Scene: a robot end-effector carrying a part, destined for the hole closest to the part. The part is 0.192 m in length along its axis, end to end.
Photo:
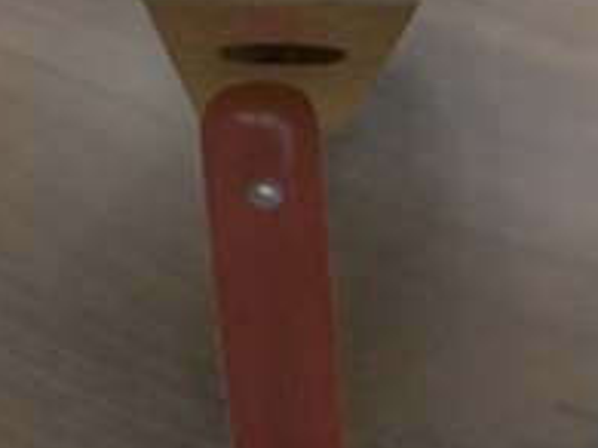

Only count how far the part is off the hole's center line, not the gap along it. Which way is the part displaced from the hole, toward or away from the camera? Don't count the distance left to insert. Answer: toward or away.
away
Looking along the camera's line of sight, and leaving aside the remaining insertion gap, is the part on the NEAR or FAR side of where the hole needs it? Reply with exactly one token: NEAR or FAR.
FAR
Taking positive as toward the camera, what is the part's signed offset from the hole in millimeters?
-5.8 mm
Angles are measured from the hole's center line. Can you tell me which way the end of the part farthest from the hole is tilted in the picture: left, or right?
Right
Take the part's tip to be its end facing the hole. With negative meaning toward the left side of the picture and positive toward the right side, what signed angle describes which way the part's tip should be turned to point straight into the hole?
+5.9°
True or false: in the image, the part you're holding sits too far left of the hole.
True
